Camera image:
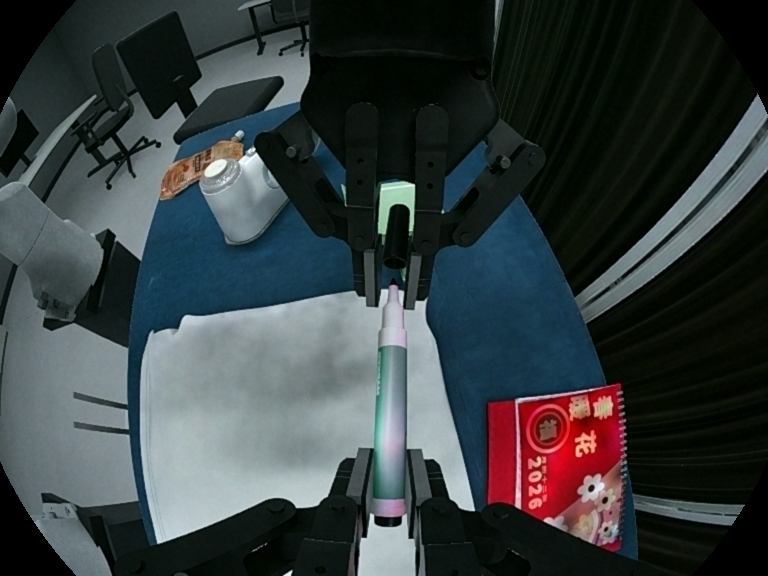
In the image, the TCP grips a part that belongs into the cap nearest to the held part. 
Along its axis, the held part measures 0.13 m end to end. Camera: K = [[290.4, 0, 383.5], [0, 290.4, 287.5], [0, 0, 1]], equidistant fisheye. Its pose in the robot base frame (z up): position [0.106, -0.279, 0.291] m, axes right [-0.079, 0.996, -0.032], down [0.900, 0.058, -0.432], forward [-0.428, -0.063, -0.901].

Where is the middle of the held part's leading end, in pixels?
[393, 278]
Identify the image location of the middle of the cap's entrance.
[394, 263]
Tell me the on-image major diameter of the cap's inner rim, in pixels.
21 px
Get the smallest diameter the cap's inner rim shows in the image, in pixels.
11 px
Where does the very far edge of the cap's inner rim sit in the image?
[393, 268]
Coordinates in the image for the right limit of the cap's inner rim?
[404, 264]
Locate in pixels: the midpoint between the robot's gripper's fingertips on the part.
[389, 474]
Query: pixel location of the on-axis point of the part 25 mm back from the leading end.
[392, 317]
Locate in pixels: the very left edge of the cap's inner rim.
[384, 262]
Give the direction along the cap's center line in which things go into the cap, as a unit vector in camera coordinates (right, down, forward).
[0.10, -0.89, 0.45]
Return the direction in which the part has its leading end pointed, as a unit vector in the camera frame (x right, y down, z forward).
[0.03, -0.84, 0.55]
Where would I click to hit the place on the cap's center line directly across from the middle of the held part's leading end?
[392, 279]
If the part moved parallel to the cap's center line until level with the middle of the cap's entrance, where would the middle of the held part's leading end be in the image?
[395, 263]
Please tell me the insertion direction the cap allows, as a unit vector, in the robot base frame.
[-1.00, 0.02, -0.02]
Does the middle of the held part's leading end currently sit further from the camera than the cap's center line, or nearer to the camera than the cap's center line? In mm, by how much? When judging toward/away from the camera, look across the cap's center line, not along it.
0 mm
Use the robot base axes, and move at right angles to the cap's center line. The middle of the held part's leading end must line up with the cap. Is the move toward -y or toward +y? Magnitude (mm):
0 mm
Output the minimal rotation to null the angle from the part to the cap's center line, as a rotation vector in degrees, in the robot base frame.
[0, 7, -4]
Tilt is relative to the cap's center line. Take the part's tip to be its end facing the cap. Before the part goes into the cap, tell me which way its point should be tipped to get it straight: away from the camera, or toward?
Toward
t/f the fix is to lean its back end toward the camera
false
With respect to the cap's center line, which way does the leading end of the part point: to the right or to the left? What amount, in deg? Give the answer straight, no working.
left, 4.0°
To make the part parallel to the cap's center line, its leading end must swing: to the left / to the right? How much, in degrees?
right, 4.0°
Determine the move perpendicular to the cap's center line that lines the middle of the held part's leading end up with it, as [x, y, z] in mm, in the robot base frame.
[0.0, -0.3, -0.3]
